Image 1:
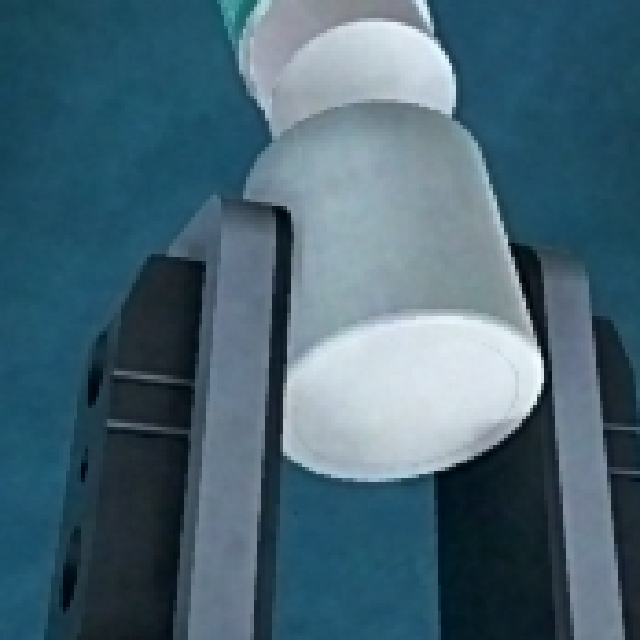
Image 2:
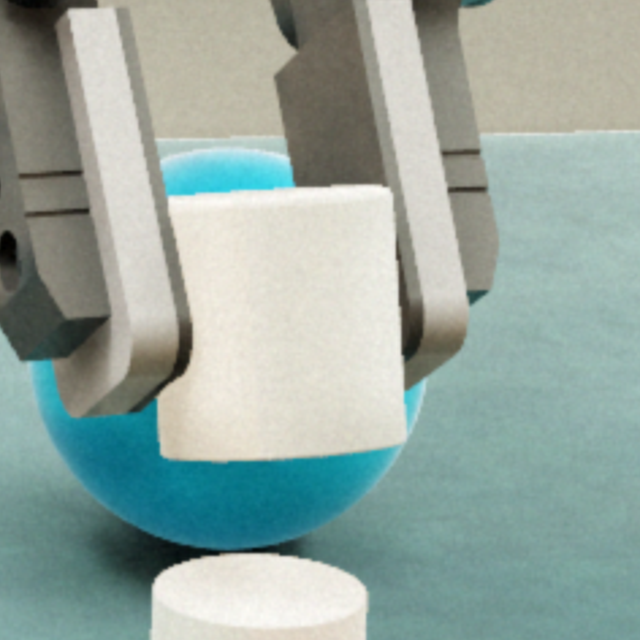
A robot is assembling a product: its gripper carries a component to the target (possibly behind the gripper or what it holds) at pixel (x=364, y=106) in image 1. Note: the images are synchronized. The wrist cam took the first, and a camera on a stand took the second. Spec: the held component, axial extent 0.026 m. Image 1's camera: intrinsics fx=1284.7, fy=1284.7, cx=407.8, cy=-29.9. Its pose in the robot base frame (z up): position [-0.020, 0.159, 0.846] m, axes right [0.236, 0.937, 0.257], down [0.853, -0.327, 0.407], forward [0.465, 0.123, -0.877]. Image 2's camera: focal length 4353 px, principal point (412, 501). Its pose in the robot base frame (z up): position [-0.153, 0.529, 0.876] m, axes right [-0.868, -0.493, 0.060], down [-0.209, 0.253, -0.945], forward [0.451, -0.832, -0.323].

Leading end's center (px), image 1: (365, 187)
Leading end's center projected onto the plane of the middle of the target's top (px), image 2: (276, 579)
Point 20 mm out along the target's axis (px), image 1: (409, 206)
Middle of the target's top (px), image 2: (260, 588)
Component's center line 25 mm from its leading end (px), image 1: (405, 396)
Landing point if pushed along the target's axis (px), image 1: (336, 117)
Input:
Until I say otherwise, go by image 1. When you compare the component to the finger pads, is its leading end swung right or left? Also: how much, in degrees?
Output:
Left, 1 deg
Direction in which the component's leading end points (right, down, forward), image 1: [-0.17, -0.62, 0.77]
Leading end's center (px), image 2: (283, 448)
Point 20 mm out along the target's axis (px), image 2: (270, 402)
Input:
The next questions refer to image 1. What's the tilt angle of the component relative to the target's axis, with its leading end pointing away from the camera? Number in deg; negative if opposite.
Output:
-12
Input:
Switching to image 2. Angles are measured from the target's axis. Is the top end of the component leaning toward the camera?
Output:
No
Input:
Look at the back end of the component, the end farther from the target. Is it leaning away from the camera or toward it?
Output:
Away
